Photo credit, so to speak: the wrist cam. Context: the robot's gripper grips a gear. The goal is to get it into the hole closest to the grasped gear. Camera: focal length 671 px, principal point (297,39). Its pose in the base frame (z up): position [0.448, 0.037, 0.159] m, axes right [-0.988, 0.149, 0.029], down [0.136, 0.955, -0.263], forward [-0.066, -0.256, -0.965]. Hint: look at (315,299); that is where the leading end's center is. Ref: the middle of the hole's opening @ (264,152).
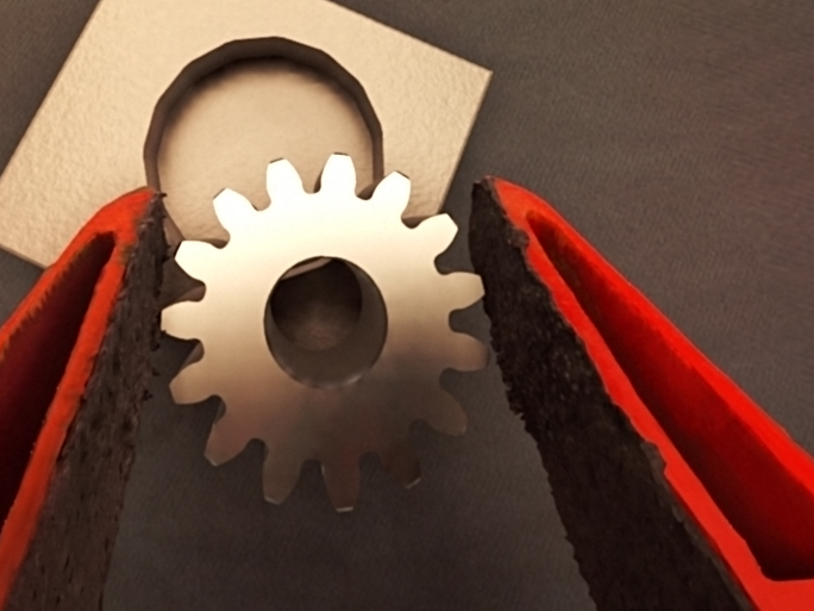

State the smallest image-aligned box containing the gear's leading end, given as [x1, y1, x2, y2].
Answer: [187, 167, 444, 443]
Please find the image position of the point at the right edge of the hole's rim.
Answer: (385,152)
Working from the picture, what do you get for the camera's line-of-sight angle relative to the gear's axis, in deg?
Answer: 6
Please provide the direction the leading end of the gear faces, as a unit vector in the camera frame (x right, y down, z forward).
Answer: [-0.02, 0.27, 0.96]
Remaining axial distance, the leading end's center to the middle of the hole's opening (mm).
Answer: Can't tell exactly from nearly end-on: roughly 0 to 13 mm. A look from the side would settle it.
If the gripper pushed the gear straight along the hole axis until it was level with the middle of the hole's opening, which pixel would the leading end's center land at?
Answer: (313,295)
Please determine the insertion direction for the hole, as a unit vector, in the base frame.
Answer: [0.00, 0.00, -1.00]
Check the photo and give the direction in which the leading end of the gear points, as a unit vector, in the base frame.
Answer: [0.00, 0.01, -1.00]
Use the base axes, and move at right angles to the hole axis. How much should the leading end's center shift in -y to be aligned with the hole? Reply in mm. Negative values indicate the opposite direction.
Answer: +25.4
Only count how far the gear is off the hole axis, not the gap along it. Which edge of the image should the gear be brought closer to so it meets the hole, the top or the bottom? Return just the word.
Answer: top
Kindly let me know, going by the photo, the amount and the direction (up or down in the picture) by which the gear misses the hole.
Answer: Down, 24.4 mm
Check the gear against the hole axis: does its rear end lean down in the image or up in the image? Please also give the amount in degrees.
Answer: 0 deg
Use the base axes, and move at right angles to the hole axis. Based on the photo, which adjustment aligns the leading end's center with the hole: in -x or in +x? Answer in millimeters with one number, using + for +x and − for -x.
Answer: +5.1
